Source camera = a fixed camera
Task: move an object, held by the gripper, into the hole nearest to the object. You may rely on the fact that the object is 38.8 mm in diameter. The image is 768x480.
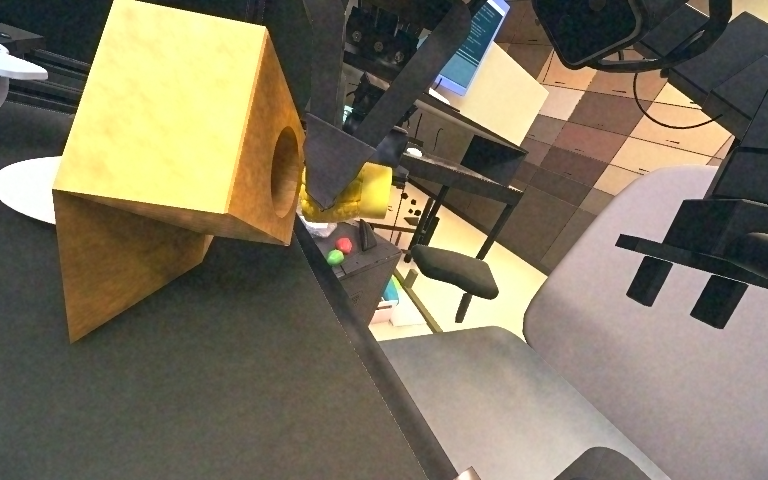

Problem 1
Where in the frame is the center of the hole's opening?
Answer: [286, 173]

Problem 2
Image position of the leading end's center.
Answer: [309, 182]

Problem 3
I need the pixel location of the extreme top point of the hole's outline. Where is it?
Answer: [291, 126]

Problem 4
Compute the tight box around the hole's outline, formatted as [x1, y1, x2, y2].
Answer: [270, 126, 298, 217]

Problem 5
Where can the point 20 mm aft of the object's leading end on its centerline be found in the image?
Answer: [349, 188]

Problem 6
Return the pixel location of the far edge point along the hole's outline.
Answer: [298, 175]

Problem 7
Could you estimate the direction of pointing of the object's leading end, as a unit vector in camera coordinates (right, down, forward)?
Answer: [-0.99, -0.13, -0.08]

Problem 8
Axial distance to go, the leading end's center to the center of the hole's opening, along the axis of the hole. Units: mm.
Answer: 8 mm

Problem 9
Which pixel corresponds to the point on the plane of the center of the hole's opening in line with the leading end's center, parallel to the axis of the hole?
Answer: [292, 179]

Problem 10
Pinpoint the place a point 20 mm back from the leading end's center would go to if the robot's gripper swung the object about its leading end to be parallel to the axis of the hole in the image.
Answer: [349, 188]

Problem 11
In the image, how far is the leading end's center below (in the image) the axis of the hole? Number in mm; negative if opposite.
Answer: 2

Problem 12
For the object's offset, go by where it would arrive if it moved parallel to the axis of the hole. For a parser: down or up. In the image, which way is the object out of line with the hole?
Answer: down

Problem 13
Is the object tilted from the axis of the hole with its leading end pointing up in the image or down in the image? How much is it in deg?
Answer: 0.6 degrees down

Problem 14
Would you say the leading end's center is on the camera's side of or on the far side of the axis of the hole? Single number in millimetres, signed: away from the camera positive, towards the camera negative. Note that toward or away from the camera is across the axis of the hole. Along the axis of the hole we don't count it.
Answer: 10

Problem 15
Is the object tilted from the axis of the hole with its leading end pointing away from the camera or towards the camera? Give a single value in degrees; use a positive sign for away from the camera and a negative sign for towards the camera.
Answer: -0.4
